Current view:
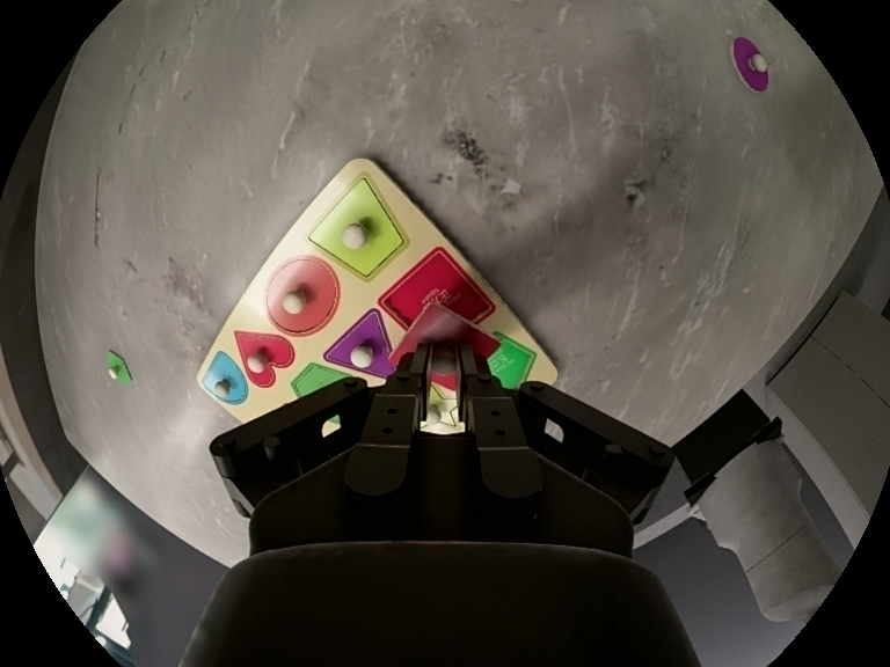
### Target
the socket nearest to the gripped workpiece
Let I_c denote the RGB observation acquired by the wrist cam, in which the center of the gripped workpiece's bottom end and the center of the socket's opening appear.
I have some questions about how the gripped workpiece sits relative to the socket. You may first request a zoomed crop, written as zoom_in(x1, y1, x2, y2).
zoom_in(330, 210, 530, 410)
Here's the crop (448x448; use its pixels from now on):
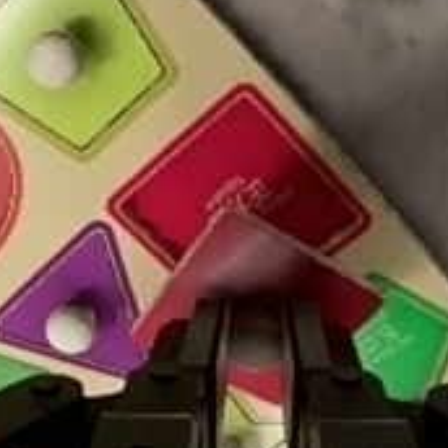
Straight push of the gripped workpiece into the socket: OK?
No. Tilt the gripped workpiece's tail end 9° toward the viewer, pivoting on its leading end. Twist it 15° clockwise, as seen from its tail end. Shift the gripped workpiece 5 mm to the left and 14 mm toward the viewer. Then slide it straight in.
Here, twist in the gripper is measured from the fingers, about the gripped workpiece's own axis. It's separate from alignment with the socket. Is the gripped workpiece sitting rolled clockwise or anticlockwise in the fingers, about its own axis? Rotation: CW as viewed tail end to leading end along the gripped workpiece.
clockwise
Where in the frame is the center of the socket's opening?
x=238, y=213
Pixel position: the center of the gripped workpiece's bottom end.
x=255, y=311
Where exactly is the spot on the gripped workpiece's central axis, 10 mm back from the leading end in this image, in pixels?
x=255, y=341
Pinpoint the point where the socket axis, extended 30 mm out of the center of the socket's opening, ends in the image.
x=233, y=270
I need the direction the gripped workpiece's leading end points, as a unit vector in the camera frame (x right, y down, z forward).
[0.01, -0.61, 0.79]
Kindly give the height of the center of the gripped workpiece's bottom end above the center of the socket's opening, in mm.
23
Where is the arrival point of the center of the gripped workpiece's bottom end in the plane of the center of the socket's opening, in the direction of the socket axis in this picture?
x=257, y=263
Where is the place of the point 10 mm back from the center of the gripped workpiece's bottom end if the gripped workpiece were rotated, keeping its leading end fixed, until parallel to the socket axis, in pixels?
x=255, y=335
